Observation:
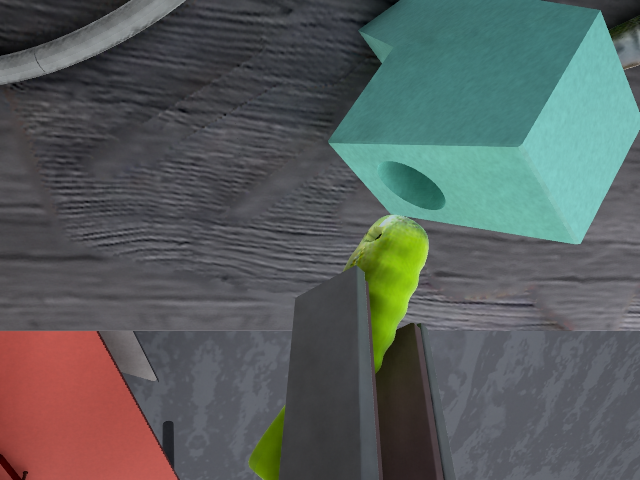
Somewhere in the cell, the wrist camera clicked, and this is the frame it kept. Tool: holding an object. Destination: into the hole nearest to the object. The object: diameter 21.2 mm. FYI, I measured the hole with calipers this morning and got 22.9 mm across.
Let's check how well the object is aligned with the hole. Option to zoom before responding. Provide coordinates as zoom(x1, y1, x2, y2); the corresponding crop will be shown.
zoom(300, 110, 530, 340)
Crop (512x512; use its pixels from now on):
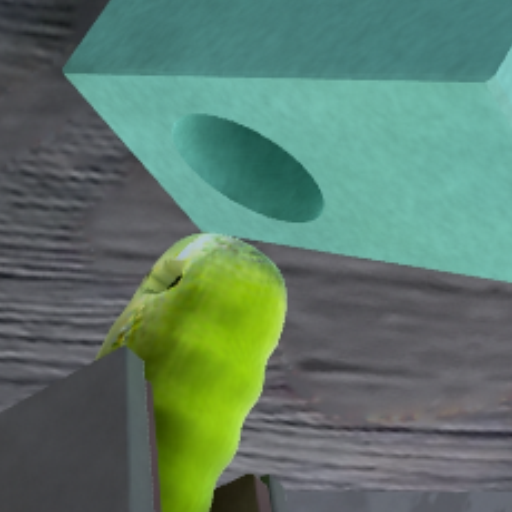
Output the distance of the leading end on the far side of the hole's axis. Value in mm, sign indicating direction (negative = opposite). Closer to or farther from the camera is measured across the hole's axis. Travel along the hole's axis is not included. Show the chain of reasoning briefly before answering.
Leading end at [240, 251], hole at [246, 170]
Gap along the axis ≈ 11.6 mm
Pushed straight in, it lands at [284, 180]
Its miss has a component of 10.8 px to the near side
Scale that way ≈ 3.18 px/mm
Offset = 10.8 / 3.18 = 3.4 mm
Answer: -3.4
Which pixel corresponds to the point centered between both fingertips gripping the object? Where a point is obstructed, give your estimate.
[141, 460]
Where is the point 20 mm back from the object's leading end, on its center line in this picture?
[172, 387]
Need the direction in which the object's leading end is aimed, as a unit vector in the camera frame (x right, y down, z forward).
[0.46, -0.85, 0.25]
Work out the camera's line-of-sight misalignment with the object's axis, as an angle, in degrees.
70°
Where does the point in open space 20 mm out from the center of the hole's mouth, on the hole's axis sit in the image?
[169, 290]
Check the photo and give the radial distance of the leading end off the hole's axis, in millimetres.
6.0 mm
